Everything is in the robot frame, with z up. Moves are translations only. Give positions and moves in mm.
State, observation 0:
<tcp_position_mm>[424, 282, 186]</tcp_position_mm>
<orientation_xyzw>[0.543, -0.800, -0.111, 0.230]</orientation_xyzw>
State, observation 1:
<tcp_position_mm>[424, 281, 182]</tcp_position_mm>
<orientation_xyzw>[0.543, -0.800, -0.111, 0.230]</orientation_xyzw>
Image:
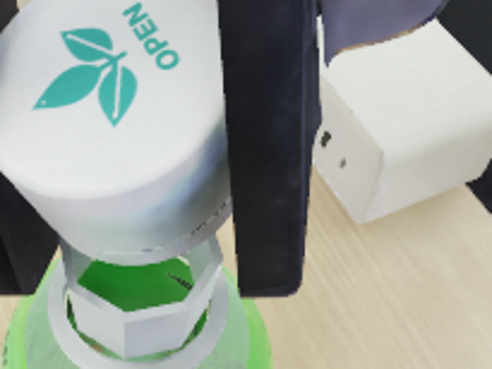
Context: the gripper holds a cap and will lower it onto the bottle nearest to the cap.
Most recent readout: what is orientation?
[0.543, -0.800, -0.111, 0.230]
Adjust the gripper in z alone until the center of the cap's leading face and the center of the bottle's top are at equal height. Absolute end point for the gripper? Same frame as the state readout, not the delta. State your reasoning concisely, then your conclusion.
Now at [424, 281, 182]
Move by [0, 0, -8]
x: 424 + 0 = 424
y: 281 + 0 = 281
z: 182 - 8 = 174
Answer: [424, 281, 174]
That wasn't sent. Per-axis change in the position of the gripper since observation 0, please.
[0, -1, -4]
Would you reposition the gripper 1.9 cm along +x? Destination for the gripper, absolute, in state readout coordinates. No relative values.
[443, 281, 182]
